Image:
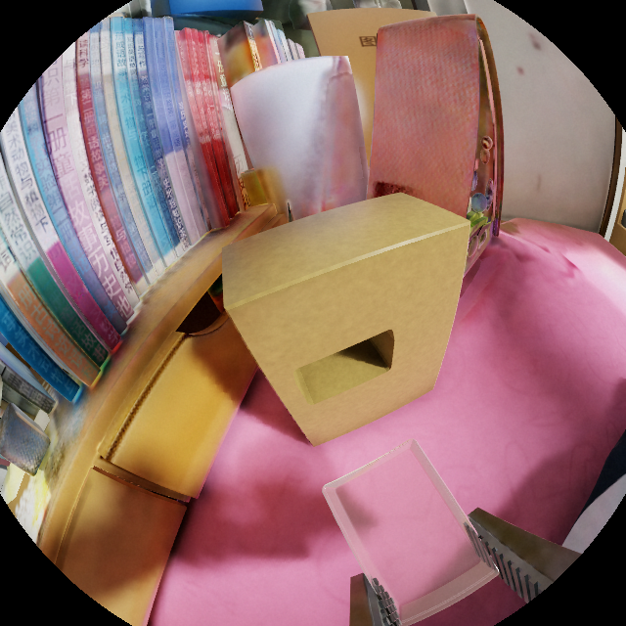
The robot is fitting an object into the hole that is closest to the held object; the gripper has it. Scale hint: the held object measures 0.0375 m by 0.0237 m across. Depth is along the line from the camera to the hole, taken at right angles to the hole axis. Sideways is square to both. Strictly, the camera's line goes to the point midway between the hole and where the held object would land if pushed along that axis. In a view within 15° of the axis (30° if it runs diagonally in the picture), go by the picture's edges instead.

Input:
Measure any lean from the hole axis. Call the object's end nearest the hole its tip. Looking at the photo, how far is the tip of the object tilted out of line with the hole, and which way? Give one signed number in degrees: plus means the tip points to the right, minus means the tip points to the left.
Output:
-3°
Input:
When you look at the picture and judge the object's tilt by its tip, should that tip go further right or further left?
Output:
The tip should go further right.
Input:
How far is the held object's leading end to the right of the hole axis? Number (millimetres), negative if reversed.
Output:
-10
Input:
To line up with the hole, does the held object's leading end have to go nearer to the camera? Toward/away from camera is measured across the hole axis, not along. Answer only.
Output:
Yes
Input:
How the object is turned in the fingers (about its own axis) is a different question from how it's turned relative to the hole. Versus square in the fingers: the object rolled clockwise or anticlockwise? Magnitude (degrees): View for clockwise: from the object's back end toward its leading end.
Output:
Anticlockwise, 1 degree
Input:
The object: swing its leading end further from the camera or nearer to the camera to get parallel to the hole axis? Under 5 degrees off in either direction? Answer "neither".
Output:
neither
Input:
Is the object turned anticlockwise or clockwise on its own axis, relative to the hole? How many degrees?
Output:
Anticlockwise, 6 degrees
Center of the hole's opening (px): (348, 370)
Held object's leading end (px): (369, 464)
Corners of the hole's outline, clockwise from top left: (289, 371), (394, 326), (392, 369), (307, 406)
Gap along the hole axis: 34 mm
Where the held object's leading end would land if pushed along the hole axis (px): (335, 396)
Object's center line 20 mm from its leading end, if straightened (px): (392, 510)
